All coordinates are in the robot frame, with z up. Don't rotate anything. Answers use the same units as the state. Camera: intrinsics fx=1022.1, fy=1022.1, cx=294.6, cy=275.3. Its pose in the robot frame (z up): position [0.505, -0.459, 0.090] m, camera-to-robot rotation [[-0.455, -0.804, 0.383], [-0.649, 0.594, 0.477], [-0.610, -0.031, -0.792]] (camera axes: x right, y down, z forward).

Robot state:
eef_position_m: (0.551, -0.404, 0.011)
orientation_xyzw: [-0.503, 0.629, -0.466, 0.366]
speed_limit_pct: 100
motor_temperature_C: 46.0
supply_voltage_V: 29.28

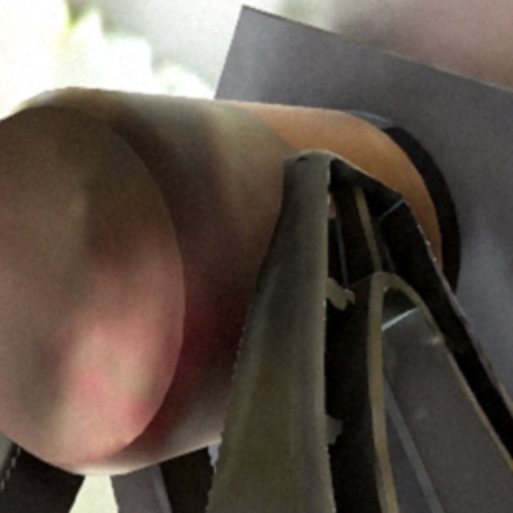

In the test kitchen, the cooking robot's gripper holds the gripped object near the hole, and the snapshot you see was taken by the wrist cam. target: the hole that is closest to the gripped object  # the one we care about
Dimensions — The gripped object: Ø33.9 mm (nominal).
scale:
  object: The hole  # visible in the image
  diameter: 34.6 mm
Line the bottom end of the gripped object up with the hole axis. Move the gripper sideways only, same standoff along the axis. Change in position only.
(0.000, -0.001, 0.000)
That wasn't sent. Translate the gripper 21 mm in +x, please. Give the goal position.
(0.572, -0.404, 0.011)
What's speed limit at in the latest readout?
100%
